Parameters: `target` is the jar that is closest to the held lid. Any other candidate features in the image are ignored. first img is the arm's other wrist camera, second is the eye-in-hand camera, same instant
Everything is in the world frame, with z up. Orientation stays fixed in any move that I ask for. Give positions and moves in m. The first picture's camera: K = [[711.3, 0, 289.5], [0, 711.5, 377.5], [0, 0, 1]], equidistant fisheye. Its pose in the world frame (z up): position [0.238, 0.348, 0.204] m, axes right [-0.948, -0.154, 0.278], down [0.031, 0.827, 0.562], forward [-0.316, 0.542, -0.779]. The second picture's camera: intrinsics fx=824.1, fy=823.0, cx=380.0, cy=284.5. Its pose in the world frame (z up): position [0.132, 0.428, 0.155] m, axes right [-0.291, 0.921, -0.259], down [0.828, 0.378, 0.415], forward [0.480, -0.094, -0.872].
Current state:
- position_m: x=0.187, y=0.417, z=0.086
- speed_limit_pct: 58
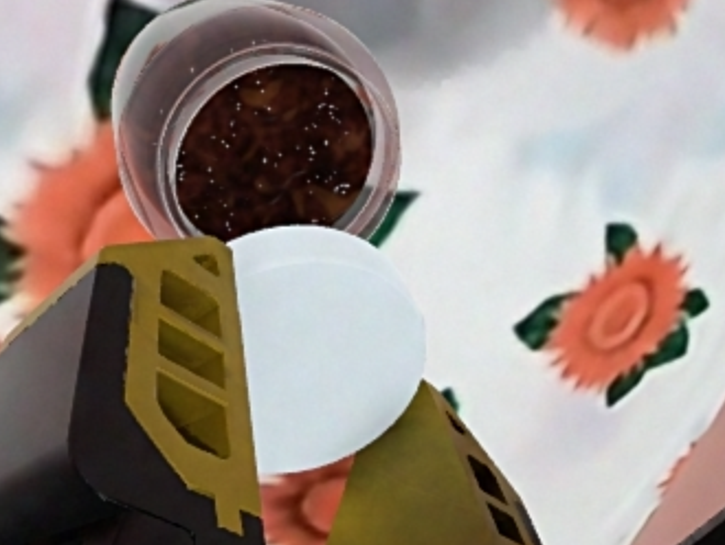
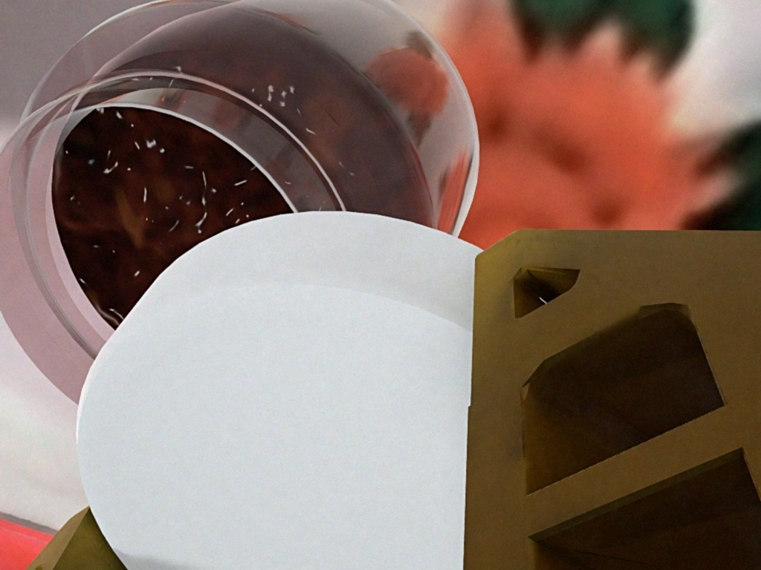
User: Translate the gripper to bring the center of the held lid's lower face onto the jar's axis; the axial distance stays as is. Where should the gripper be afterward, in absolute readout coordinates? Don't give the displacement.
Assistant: x=0.188, y=0.384, z=0.086
